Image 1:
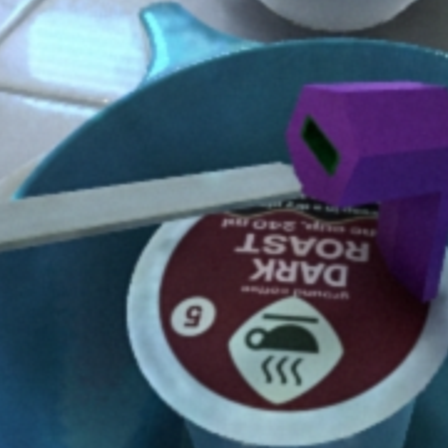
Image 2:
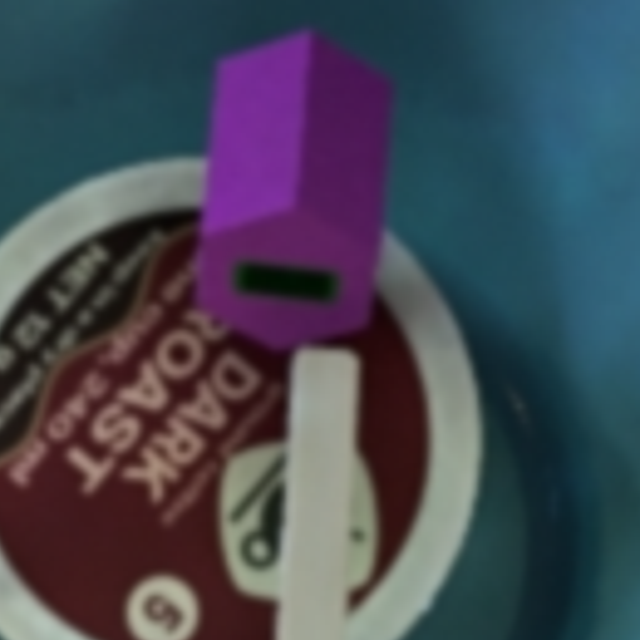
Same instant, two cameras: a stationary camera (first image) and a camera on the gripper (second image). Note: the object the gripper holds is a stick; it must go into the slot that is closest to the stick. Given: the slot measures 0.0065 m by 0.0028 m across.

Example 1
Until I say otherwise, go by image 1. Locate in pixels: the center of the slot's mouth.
(319, 145)
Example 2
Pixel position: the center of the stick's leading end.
(293, 179)
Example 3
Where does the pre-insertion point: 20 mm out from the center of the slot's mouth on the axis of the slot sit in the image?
(149, 161)
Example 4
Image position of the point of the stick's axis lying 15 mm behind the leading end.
(159, 199)
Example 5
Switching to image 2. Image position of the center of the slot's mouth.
(286, 282)
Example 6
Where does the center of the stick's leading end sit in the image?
(326, 354)
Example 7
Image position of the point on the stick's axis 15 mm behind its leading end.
(315, 525)
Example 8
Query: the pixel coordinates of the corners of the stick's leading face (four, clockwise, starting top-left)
(294, 345), (360, 352), (358, 363), (293, 357)
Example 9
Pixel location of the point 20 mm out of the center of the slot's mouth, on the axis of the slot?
(266, 506)
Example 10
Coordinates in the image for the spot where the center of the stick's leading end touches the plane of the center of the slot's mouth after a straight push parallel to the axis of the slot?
(330, 301)
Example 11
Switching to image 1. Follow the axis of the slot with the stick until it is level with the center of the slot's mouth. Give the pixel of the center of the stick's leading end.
(330, 174)
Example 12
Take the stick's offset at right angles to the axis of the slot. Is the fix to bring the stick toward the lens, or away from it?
Away from the lens, 1.5 mm.
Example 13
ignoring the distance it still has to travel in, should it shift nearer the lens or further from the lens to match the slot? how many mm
further from the lens, 1.5 mm
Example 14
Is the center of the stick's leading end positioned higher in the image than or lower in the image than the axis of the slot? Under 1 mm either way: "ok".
Lower
